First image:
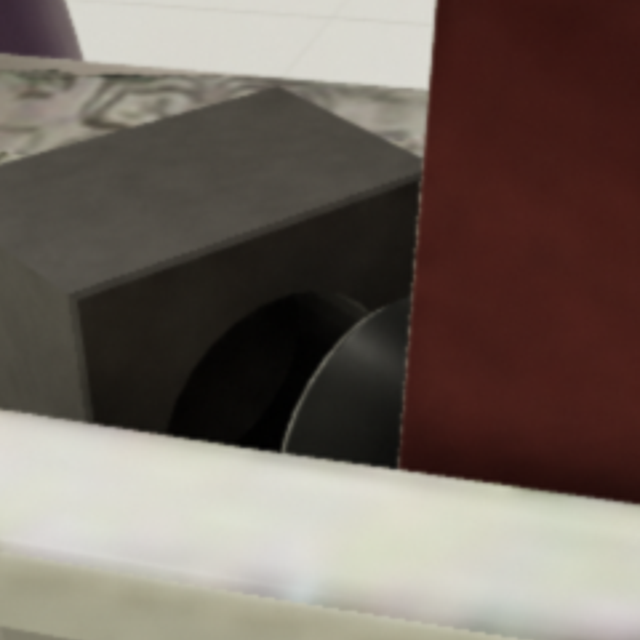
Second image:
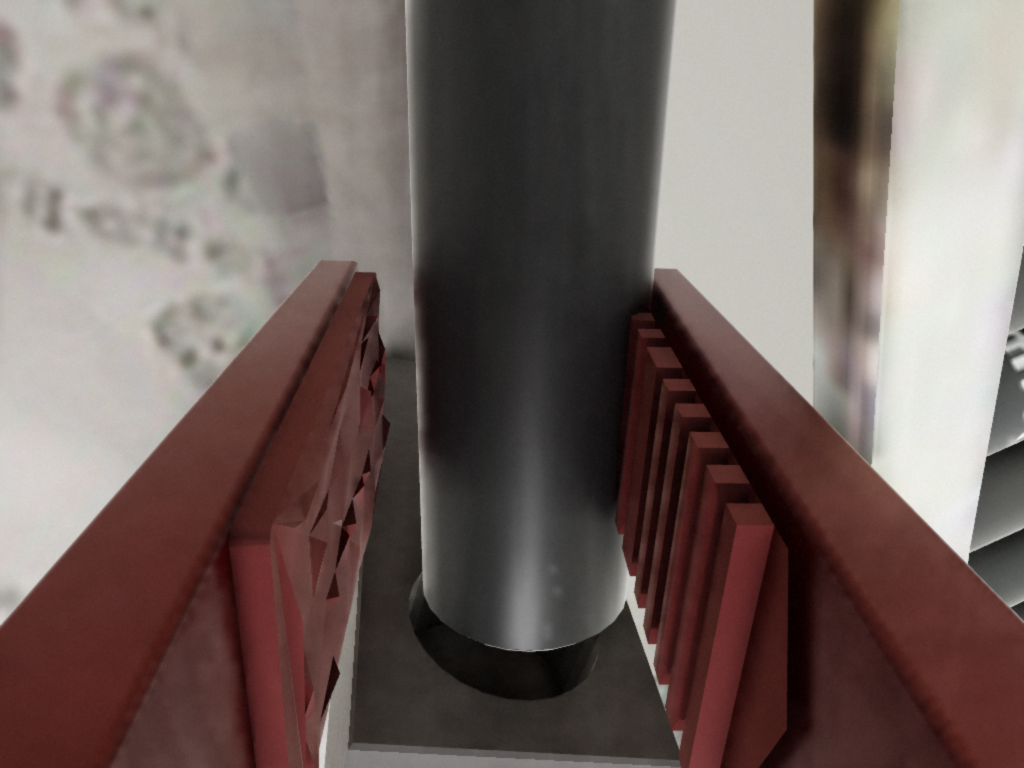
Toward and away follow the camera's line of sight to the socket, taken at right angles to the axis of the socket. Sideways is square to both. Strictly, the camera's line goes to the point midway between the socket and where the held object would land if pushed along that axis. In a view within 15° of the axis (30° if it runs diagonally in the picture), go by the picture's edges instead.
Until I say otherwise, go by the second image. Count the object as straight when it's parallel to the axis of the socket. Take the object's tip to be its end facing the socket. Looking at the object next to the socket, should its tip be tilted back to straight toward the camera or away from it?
Its tip should be tilted back away from the camera.

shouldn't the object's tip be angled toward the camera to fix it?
no

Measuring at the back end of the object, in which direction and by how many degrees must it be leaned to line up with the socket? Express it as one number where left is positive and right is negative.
-15°

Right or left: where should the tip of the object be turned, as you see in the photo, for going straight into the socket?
left

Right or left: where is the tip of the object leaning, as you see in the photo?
right

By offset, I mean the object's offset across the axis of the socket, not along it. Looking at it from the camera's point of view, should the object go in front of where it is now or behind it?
behind

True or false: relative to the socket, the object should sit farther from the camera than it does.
True
